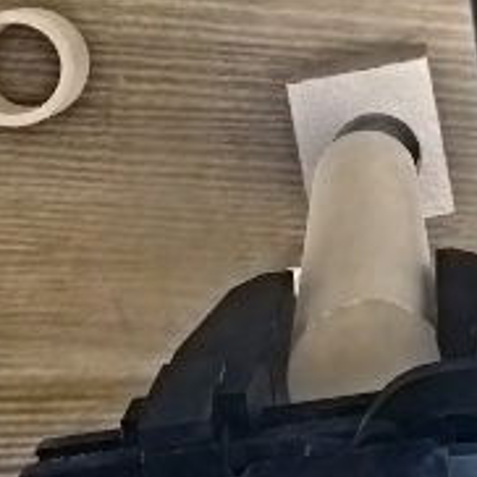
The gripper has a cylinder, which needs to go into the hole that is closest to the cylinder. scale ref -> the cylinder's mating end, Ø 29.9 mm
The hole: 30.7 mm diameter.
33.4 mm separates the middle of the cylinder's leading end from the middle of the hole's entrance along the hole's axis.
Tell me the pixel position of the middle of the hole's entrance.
(375,158)
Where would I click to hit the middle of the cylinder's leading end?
(365,179)
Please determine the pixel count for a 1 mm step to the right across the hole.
3.0
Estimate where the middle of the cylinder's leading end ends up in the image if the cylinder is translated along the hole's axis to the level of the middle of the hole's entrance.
(371,152)
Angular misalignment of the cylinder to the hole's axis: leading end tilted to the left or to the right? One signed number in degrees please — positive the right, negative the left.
-3
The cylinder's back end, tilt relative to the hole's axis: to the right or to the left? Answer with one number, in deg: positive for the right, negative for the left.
3
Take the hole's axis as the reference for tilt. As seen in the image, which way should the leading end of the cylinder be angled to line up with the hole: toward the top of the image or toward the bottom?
bottom
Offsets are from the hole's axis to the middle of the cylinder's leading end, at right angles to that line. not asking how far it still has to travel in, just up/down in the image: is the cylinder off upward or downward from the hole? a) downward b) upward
b
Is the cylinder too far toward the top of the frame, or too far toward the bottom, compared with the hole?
Too far toward the top
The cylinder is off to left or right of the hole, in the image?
Left
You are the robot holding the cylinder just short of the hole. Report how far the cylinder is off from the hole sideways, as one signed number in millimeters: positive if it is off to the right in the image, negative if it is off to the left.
-1 mm
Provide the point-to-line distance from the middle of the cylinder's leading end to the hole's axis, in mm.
3
